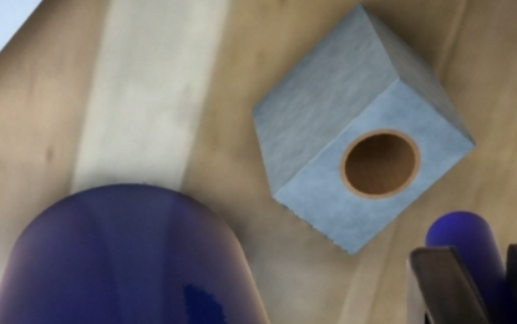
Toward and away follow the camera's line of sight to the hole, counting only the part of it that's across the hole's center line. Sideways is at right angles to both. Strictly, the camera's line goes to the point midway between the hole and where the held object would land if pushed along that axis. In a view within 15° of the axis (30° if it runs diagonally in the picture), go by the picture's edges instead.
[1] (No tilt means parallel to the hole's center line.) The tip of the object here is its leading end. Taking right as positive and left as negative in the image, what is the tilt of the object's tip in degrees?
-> 5°
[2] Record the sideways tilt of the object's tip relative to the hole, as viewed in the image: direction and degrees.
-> Right, 5°
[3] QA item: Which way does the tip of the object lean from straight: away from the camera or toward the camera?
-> The tip leans 9° away from the camera.
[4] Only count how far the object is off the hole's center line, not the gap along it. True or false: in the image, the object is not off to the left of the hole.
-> True
